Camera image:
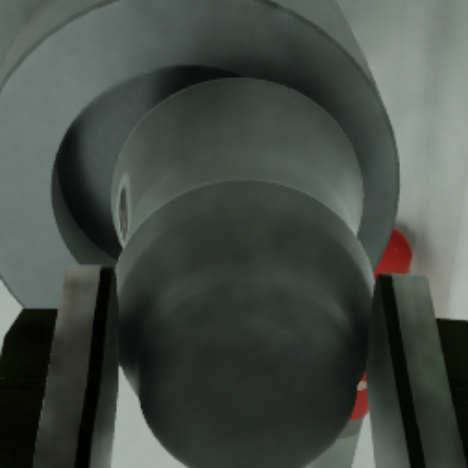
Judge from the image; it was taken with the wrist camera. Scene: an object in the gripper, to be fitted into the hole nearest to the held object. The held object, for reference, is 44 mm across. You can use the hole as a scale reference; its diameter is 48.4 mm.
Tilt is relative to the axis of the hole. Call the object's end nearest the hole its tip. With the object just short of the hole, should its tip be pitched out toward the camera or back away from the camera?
Out toward the camera
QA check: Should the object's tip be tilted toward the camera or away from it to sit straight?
The tip should be tilted 4° toward the camera.
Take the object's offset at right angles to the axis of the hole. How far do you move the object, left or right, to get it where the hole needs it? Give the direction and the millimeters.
8.8 mm left
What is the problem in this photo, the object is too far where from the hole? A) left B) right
B
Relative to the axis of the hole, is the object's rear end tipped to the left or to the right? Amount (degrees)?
Left, 1°
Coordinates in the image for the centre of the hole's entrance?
[187, 192]
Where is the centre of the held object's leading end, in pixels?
[237, 195]
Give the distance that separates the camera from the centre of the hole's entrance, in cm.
24.2 cm
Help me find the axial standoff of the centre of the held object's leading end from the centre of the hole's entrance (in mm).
3.6 mm
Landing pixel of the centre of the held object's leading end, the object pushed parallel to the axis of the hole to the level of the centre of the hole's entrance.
[236, 187]
